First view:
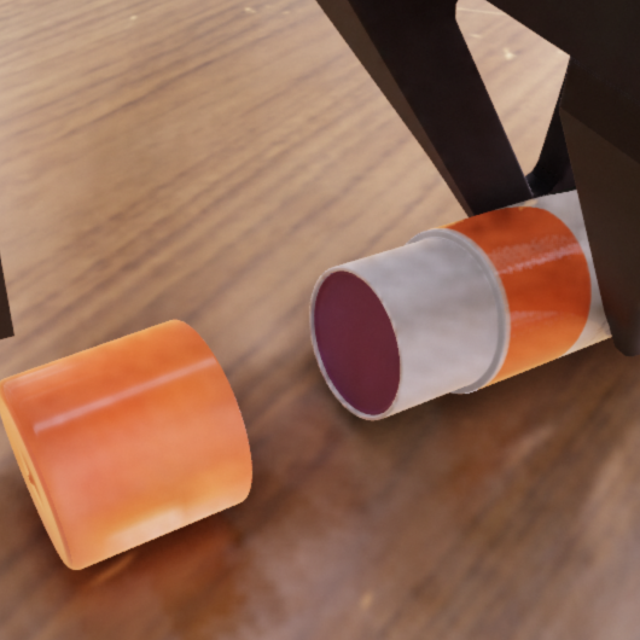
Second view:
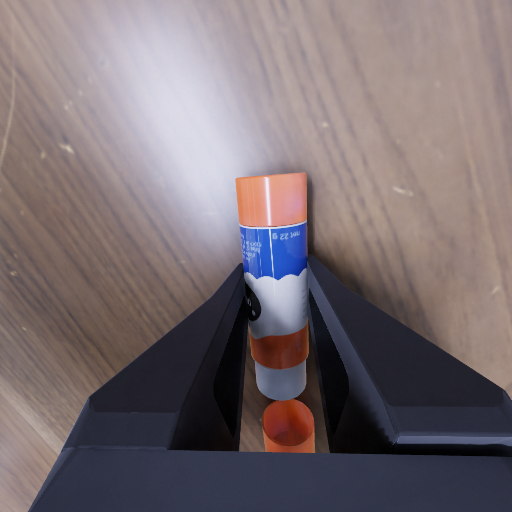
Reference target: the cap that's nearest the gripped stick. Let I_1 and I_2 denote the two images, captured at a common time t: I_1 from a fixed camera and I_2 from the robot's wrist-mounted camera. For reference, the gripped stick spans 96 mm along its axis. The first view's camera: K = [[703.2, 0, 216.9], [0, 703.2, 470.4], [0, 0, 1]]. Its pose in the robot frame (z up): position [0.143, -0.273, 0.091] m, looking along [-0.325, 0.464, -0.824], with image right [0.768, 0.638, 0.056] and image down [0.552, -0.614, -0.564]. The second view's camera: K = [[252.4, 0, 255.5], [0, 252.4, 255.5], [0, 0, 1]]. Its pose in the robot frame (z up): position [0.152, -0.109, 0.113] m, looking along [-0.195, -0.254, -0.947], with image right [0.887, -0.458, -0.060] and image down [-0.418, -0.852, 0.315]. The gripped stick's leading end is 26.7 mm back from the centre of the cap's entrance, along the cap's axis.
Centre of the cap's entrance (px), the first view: (203, 413)
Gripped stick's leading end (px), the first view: (351, 346)
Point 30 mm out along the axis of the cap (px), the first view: (375, 347)
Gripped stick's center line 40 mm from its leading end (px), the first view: (544, 279)
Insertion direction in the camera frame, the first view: [-0.88, 0.36, -0.31]
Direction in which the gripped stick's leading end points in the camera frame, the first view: [-0.89, 0.34, -0.31]
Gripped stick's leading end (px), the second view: (281, 379)
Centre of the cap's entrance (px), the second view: (287, 419)
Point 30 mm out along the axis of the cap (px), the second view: (284, 373)
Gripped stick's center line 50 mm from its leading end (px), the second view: (276, 286)
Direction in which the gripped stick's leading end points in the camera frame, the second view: [0.07, 0.95, 0.30]
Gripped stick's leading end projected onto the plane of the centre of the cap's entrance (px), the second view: (284, 420)
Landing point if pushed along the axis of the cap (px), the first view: (198, 404)
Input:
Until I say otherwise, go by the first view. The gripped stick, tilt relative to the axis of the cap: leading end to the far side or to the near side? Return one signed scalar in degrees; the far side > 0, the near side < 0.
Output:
0
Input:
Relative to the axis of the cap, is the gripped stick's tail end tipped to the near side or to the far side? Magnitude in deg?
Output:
0 deg
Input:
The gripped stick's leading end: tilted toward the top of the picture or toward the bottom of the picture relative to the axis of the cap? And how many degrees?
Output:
Up, 1 deg
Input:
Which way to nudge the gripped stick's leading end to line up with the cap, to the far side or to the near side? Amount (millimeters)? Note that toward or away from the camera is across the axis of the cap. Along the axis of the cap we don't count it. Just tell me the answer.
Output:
Near side, 0.7 mm
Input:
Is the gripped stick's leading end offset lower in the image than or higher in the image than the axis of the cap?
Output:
Higher
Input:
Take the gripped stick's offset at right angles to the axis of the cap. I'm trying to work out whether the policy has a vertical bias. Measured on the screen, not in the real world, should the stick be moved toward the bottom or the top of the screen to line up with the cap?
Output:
Bottom
